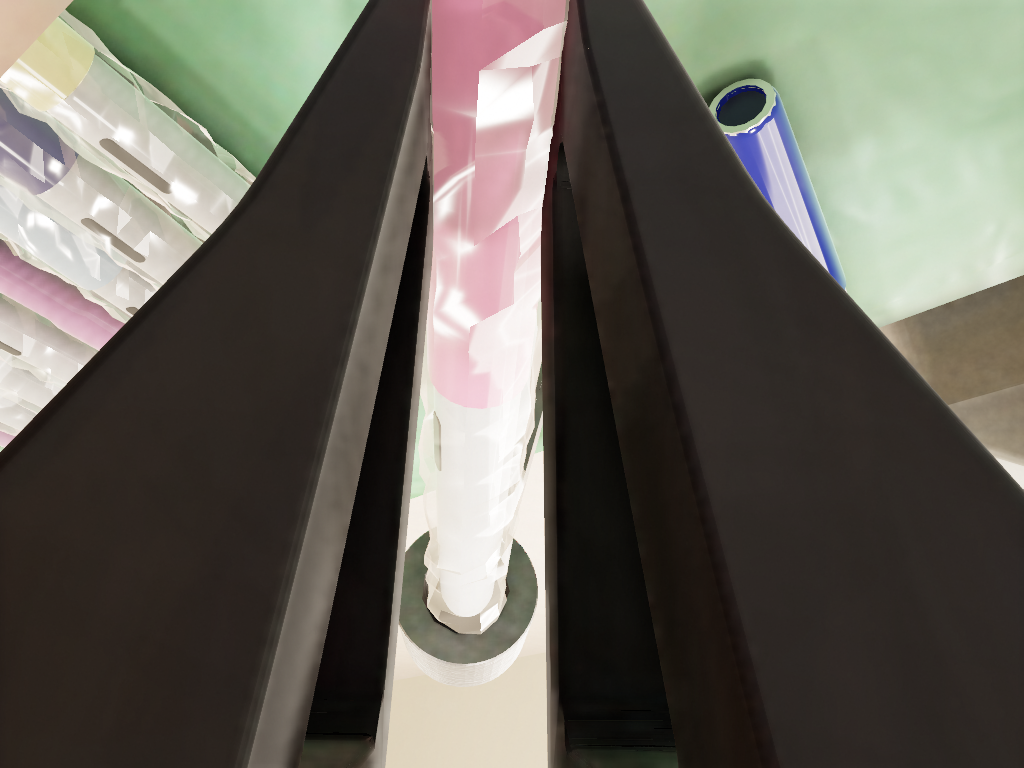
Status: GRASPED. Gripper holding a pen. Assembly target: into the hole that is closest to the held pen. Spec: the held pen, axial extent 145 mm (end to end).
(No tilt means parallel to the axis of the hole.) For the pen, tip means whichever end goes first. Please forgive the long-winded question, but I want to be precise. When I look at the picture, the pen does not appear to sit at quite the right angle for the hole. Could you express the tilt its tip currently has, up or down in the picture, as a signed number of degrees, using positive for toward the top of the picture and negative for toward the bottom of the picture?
-8°

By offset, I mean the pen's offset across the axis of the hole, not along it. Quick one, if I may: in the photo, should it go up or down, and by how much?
Up, 3 mm

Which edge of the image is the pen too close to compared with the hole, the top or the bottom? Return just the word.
bottom
